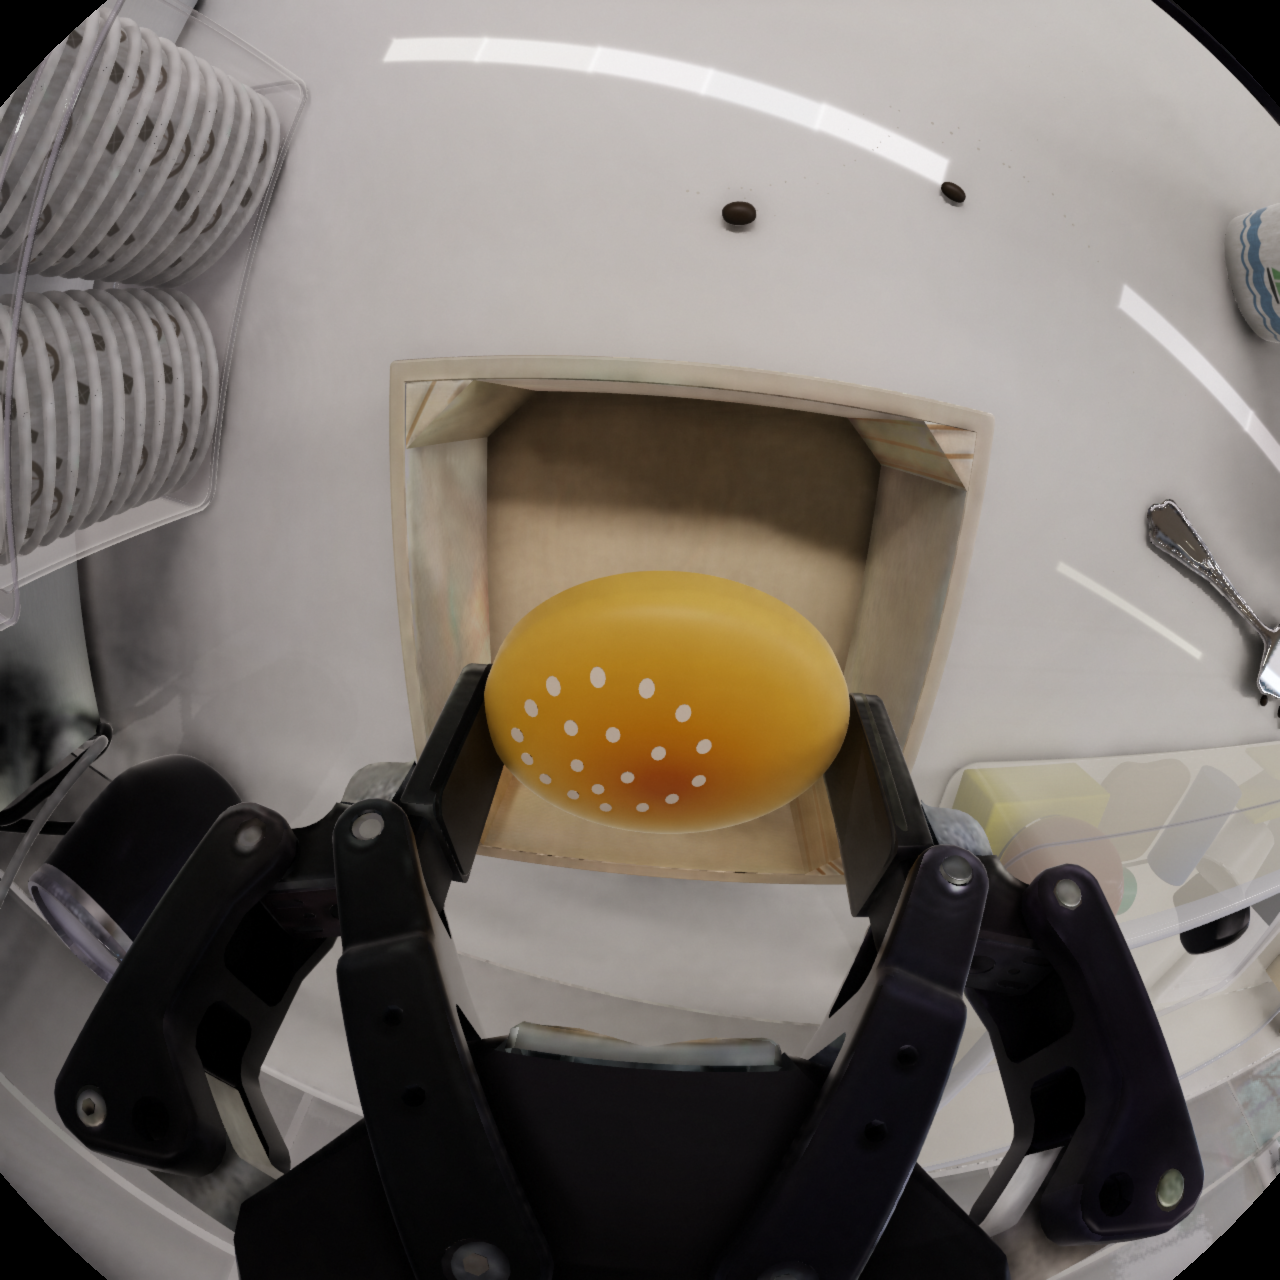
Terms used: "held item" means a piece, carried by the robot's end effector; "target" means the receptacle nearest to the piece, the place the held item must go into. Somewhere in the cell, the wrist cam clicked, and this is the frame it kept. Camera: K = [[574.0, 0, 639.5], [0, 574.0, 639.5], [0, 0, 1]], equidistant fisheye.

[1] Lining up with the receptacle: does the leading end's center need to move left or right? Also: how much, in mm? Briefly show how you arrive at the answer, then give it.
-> Leading end at (666, 706), receptacle at (670, 671)
Gap along the axis ≈ 18.8 mm
Pushed straight in, it lands at (668, 664)
Its miss has a component of 2.3 px left
Scale that way ≈ 4.44 px/mm
Offset = 2.3 / 4.44 = 0.5 mm
=> Right, 0.5 mm

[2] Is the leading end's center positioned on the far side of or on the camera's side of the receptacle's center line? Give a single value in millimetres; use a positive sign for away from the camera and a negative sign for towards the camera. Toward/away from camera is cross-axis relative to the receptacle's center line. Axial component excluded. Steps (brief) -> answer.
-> Leading end at (666, 706), receptacle at (670, 671)
Gap along the axis ≈ 18.8 mm
Pushed straight in, it lands at (668, 664)
Its miss has a component of 6.3 px towards the camera
Scale that way ≈ 4.0 px/mm
Offset = 6.3 / 4.0 = 1.6 mm
=> -1.6

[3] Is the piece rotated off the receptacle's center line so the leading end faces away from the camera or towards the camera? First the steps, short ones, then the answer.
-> If it were straight, the piece would be seen about 30° from end-on
It's seen about 50° from end-on
Its back end leans 50 - 30 = 20° away from the camera, so its leading end points towards the camera
=> Towards

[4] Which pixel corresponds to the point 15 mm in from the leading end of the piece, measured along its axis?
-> (663, 770)

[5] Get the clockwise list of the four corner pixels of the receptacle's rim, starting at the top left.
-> (403, 381), (978, 431), (857, 874), (441, 838)

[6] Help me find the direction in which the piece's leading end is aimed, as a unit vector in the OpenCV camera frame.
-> [0.07, -0.69, 0.72]
